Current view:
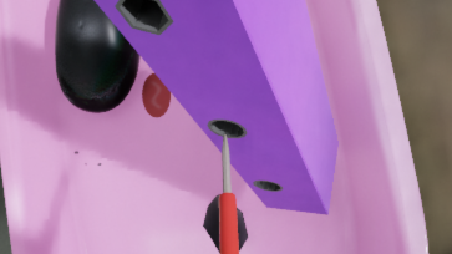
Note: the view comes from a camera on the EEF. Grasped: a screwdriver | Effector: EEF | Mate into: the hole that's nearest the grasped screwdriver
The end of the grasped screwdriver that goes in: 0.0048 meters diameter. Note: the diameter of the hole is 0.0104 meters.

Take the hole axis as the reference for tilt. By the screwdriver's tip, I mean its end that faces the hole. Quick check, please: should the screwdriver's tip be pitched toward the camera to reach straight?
Yes

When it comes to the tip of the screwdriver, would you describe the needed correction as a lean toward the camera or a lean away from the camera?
Toward

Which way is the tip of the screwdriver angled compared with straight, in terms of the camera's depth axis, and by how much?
Away from the camera, 16.2°

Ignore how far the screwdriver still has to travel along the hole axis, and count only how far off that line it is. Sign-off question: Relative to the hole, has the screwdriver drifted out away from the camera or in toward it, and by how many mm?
Out away from the camera, 3.2 mm

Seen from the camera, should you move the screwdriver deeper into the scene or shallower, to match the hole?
Shallower

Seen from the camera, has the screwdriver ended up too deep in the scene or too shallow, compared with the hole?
Too deep

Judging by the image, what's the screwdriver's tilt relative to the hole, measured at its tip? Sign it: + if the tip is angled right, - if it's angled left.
-12.6°
